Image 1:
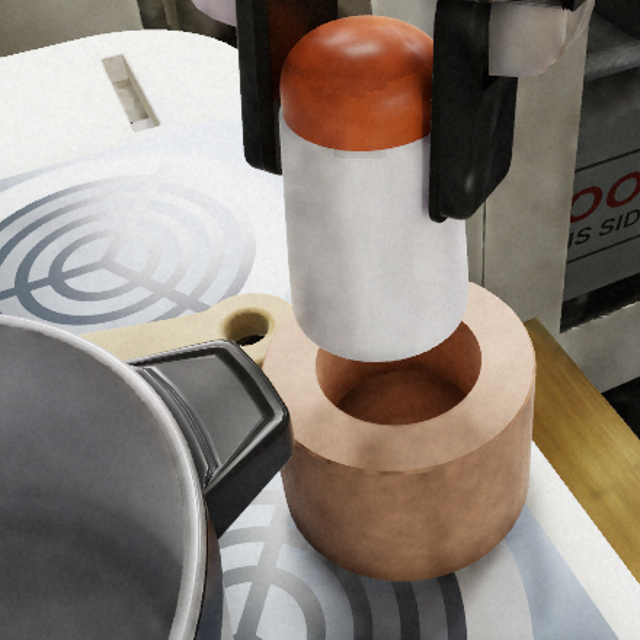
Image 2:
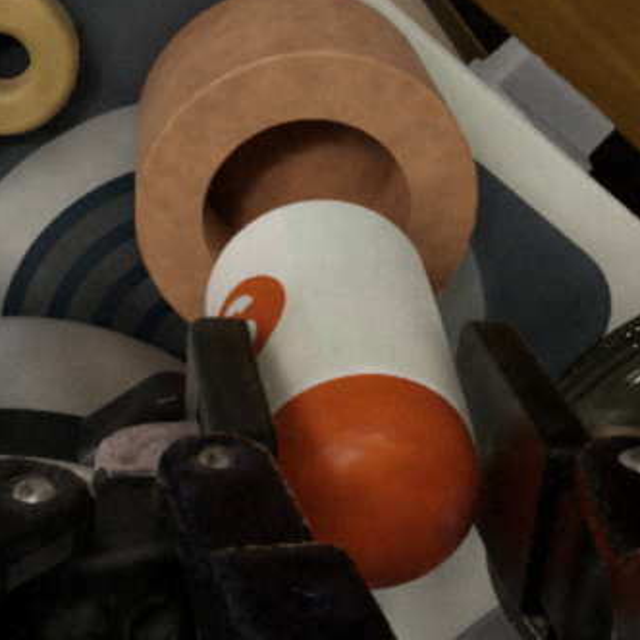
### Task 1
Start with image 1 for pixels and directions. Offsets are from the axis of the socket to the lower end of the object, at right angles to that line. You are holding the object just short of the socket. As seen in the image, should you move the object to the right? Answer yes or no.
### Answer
Yes
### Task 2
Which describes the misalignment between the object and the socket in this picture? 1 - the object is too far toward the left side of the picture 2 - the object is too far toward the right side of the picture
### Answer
1
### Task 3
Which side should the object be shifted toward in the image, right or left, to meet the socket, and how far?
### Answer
Right, 2.6 mm
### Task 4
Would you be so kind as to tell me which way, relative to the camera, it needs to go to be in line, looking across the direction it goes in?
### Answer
Away from the camera
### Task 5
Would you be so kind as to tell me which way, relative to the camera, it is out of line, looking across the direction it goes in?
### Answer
Toward the camera
